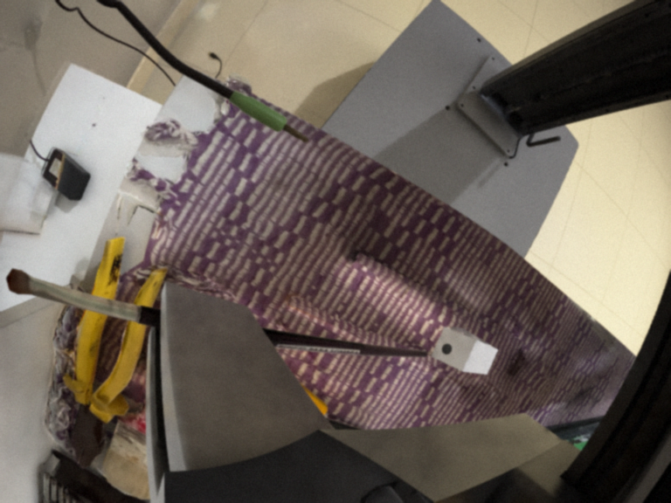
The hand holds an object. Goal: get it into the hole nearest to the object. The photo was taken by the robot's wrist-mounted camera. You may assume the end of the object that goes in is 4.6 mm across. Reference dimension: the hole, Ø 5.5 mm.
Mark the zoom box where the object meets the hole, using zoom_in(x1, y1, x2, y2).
zoom_in(390, 300, 490, 400)
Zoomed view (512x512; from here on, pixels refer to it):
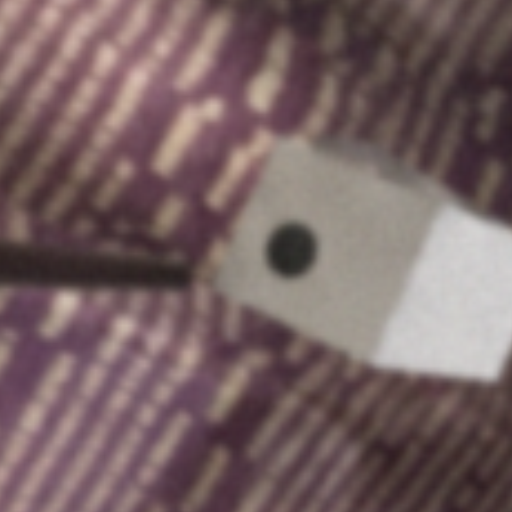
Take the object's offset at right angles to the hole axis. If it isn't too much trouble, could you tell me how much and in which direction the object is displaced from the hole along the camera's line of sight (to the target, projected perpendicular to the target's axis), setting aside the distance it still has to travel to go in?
6.1 mm away from the camera
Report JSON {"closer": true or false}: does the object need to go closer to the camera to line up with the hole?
{"closer": true}
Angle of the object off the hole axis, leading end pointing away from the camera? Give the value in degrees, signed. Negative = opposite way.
-5
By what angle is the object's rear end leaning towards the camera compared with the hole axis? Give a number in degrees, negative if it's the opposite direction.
-5
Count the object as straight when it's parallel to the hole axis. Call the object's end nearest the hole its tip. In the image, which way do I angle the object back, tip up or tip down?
Tip down
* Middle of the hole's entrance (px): (291, 250)
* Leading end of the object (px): (184, 275)
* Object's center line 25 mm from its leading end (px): (46, 267)
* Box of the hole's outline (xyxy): [267, 224, 315, 276]
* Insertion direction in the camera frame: [0.62, 0.35, 0.70]
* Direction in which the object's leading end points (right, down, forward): [0.71, 0.27, 0.65]
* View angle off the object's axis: 30 degrees
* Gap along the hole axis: 11.8 mm
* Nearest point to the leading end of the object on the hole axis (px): (251, 238)
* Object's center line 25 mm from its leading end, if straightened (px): (74, 249)
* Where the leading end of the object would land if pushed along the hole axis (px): (227, 285)
